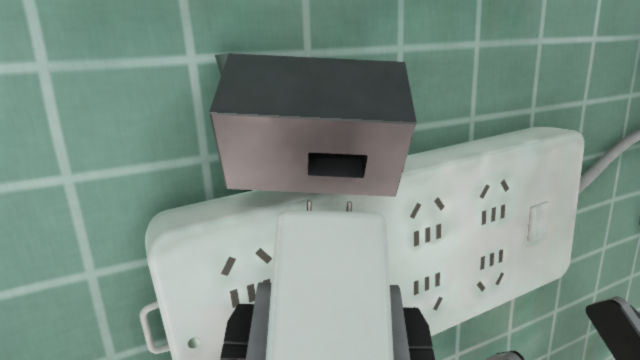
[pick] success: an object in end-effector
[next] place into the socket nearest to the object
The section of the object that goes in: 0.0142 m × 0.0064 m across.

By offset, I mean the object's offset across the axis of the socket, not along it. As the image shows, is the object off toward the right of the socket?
No

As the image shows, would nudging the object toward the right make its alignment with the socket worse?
No

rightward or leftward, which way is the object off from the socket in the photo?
leftward

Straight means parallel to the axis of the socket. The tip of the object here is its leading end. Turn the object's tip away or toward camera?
away

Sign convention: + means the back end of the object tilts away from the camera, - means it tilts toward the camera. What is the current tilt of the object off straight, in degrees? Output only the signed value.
+15

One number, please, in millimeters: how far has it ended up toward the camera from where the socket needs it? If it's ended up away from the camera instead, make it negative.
-10.3 mm

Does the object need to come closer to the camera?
Yes.

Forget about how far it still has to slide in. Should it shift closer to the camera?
Yes
